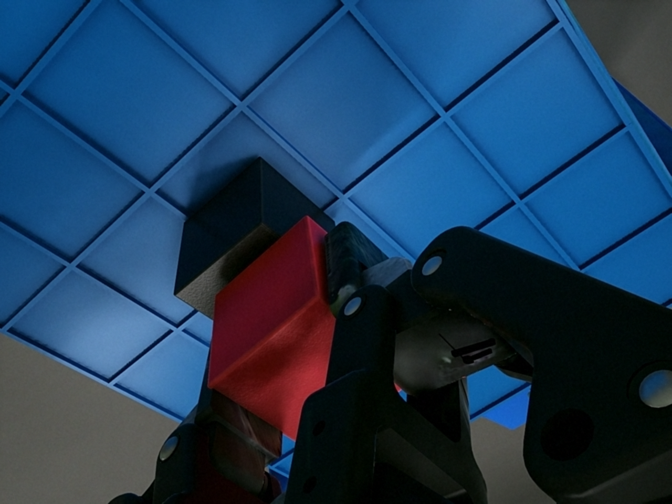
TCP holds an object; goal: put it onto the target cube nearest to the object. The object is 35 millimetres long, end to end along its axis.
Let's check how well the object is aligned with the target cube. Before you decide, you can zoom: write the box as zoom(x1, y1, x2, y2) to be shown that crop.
zoom(110, 104, 510, 504)
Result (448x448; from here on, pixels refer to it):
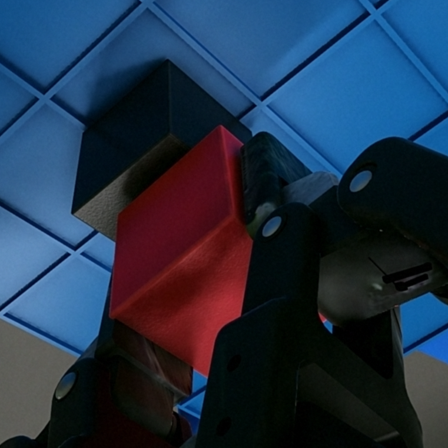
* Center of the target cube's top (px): (170, 212)
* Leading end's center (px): (218, 210)
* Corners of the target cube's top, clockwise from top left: (68, 214), (169, 131), (268, 210), (170, 280)
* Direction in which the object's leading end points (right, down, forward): [-0.11, -0.54, 0.84]
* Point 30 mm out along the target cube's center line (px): (172, 304)
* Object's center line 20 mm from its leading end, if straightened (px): (224, 270)
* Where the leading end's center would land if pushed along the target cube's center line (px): (217, 200)

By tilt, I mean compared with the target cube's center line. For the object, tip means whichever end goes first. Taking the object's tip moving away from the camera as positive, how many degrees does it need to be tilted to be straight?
-6°

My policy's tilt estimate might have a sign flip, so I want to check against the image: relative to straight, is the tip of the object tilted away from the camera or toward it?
The tip is tilted away from the camera.

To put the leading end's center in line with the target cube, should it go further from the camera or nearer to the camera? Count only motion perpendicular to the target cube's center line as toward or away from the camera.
Further

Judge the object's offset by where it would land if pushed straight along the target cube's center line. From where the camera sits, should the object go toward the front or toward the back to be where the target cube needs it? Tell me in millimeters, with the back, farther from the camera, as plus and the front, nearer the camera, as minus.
+3 mm

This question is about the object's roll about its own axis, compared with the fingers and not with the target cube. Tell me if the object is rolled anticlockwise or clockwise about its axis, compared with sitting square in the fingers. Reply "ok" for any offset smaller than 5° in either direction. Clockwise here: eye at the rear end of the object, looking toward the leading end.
ok

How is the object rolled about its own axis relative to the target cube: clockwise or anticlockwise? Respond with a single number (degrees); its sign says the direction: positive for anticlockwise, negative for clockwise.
1
